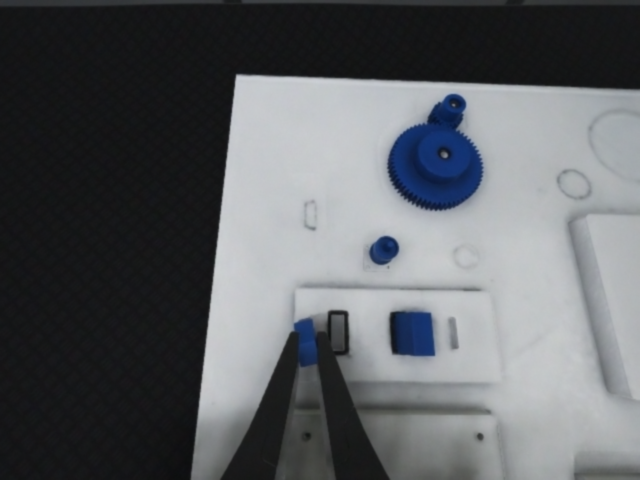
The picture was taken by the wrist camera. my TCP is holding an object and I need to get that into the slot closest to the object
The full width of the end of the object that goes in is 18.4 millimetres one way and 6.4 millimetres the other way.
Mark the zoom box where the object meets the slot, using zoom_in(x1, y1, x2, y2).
zoom_in(240, 270, 370, 400)
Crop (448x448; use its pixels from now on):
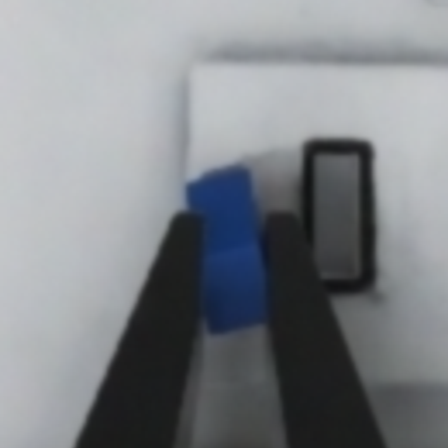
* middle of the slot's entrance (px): (337, 215)
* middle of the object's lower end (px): (236, 226)
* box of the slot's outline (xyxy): [314, 153, 361, 279]
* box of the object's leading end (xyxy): [202, 162, 271, 290]
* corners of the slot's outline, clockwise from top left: (314, 153), (360, 153), (361, 279), (314, 278)
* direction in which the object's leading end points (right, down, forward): [-0.03, 0.04, 1.00]
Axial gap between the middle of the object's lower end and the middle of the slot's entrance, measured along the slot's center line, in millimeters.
Unclear from nearly end-on: roughly 0 to 18 mm. A side view would help.
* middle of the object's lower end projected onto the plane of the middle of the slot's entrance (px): (236, 223)
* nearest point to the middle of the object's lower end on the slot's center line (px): (343, 217)
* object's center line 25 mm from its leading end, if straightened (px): (235, 236)
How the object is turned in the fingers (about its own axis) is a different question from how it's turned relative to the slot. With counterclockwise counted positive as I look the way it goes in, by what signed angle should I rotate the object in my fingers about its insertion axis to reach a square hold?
-15°
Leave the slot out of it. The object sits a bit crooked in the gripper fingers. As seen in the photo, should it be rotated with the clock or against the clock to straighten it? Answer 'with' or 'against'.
with
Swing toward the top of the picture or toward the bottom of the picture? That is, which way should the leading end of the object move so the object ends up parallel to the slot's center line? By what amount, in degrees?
down, 14 degrees
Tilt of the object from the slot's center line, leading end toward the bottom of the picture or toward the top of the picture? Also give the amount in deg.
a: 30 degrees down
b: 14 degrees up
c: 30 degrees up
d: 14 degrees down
b
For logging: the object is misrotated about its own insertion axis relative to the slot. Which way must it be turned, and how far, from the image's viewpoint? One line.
clockwise 15 degrees
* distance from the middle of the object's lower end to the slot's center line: 16 mm
